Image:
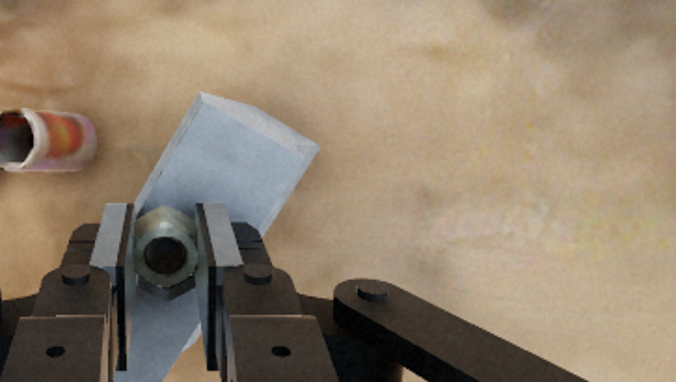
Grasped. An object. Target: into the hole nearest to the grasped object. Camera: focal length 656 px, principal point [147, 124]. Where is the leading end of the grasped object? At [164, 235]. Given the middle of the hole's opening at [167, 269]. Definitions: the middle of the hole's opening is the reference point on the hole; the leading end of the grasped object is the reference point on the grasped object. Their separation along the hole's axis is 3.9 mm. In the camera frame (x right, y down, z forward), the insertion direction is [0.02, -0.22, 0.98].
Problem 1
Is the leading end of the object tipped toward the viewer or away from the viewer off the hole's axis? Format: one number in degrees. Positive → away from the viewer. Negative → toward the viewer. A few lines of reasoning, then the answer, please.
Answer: Leading end at [164, 235]
10 mm back along its center line: [165, 254]
If it were straight, that would be at [165, 252]
The difference has a component of 2.8 px away from the viewer
At about 4.09 px/mm, that's 2.8 / 4.09 = 0.7 mm
Its rear end leans asin(0.7 / 10) = 4° that way, so its leading end points toward the viewer
So: -4
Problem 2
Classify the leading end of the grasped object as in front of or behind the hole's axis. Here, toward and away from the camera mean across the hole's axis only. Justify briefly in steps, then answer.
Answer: Leading end at [164, 235], hole at [167, 269]
Gap along the axis ≈ 3.9 mm
Pushed straight in, it lands at [164, 229]
Its miss has a component of 40.2 px toward the viewer
Scale that way ≈ 3.73 px/mm
Offset = 40.2 / 3.73 = 10.8 mm
So: in front
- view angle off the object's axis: 26 degrees
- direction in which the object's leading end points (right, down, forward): [0.02, -0.28, 0.96]
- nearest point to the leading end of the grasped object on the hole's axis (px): [167, 276]
